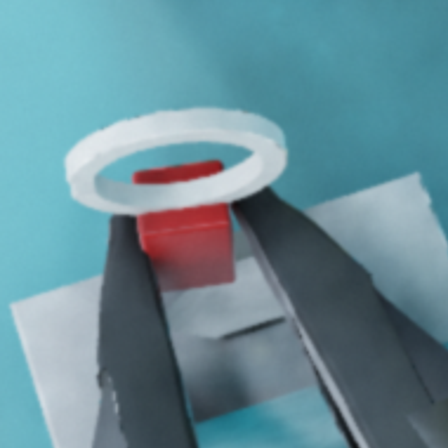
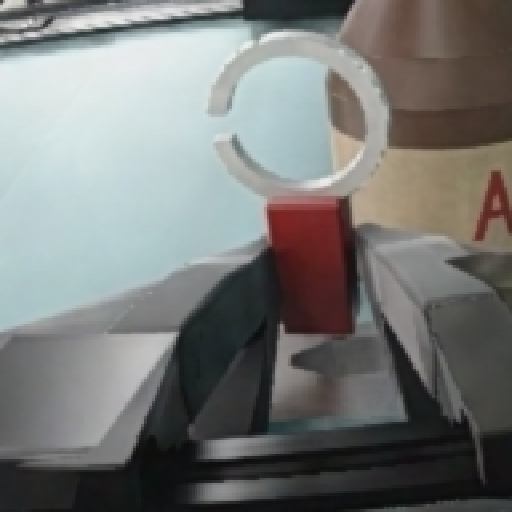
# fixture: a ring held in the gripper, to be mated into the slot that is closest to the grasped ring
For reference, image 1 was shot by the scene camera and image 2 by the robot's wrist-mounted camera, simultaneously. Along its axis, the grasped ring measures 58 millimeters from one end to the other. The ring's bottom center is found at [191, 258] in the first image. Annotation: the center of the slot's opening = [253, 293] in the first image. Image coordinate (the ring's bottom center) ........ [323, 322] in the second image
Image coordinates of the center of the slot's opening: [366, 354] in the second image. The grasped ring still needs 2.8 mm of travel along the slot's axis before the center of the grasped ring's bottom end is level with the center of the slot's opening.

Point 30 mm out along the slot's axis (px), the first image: [248, 227]
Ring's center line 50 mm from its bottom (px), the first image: [172, 143]
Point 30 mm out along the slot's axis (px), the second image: [354, 211]
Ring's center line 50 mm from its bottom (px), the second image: [291, 77]
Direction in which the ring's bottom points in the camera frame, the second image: [0.13, 0.90, 0.42]
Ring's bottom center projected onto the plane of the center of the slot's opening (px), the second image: [324, 333]
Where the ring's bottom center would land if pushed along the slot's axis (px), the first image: [192, 264]

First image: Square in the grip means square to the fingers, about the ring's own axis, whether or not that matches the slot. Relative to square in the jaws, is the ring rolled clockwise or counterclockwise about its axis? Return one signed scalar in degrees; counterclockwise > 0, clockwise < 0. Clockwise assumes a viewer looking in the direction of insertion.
-12

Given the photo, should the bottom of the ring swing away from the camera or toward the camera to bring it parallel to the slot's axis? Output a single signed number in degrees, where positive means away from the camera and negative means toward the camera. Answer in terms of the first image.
-2

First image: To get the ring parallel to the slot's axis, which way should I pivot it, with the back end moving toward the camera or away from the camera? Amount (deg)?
Away, 2 degrees

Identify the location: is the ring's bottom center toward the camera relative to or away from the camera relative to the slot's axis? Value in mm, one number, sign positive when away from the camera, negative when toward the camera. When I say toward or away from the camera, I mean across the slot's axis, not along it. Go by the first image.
6.3

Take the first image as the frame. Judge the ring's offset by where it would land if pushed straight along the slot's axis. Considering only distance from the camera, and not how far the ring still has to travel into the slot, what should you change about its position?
Move it closer to the camera

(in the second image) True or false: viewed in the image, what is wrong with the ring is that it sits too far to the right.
False

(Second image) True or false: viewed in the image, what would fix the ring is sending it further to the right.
True

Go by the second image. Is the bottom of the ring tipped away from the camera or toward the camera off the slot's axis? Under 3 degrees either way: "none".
none

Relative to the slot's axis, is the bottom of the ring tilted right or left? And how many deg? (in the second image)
0 degrees

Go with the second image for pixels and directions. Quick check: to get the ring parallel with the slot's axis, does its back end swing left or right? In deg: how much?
0 degrees
